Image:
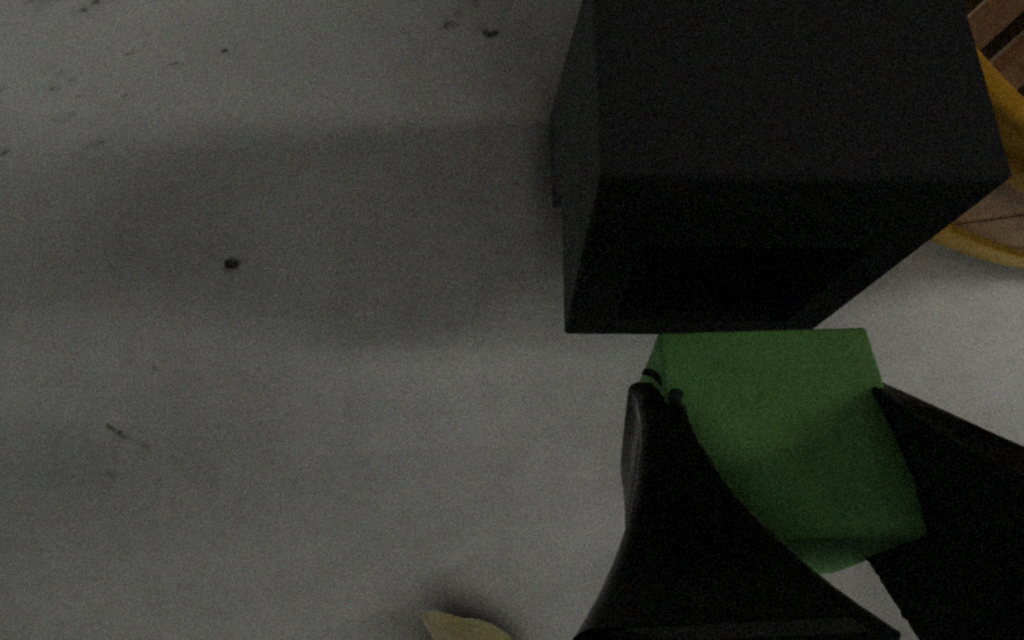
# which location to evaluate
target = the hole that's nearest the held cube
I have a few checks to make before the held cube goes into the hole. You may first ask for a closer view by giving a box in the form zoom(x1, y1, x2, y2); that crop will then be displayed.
zoom(540, 90, 960, 510)
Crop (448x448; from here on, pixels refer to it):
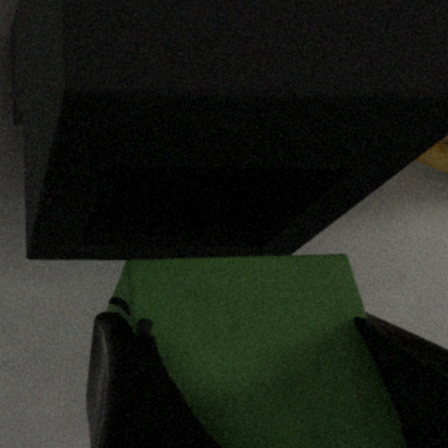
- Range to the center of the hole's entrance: 13.6 cm
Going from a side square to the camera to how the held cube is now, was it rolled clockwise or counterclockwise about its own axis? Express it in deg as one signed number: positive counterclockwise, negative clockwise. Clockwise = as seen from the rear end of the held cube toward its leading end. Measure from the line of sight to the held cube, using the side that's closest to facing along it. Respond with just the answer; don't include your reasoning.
-21
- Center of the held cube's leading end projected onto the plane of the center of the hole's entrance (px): (196, 213)
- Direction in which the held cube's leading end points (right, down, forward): [-0.04, -0.87, 0.49]
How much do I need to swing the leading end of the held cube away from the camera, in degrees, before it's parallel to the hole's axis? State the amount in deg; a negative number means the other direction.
-9
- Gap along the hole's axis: 16.4 mm
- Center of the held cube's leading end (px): (205, 300)
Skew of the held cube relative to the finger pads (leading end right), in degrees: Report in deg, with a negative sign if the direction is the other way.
0
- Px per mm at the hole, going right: 5.8
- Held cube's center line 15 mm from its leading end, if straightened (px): (214, 387)
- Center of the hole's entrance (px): (197, 212)
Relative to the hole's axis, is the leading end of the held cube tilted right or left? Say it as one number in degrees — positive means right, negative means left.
-6
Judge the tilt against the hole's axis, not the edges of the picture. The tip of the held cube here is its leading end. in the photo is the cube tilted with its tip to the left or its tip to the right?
left
